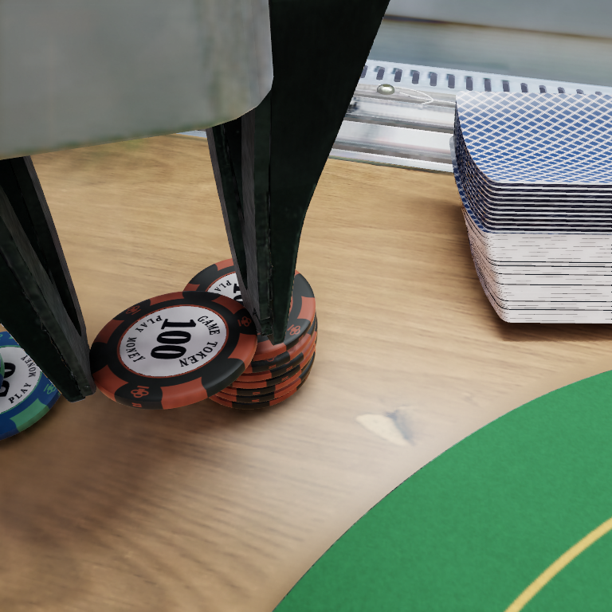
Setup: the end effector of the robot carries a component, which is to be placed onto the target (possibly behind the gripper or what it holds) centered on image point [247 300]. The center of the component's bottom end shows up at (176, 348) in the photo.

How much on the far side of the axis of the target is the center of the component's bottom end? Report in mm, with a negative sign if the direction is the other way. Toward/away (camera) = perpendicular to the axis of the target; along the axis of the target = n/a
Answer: -21.4
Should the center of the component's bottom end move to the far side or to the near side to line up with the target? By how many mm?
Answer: 21.4 mm to the far side
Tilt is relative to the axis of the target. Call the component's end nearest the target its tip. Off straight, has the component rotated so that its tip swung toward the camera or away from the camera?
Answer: Toward the camera
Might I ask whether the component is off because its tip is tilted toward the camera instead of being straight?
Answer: Yes
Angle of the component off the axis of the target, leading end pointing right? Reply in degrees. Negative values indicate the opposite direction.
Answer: 2
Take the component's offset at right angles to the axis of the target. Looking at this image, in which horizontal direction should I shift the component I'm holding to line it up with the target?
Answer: To the right.
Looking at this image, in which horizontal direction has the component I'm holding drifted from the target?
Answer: To the left.
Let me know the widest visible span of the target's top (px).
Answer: 138
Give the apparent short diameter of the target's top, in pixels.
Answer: 100
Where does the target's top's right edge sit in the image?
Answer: (314, 290)
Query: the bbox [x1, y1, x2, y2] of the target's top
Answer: [177, 255, 315, 355]
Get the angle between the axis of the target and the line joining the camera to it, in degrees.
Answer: 44
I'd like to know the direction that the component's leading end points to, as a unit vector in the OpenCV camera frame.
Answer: [0.05, 0.79, 0.61]
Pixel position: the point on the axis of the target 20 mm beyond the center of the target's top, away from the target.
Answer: (243, 248)
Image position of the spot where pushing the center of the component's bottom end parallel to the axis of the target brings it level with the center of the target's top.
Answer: (182, 371)
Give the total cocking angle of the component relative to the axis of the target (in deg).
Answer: 10
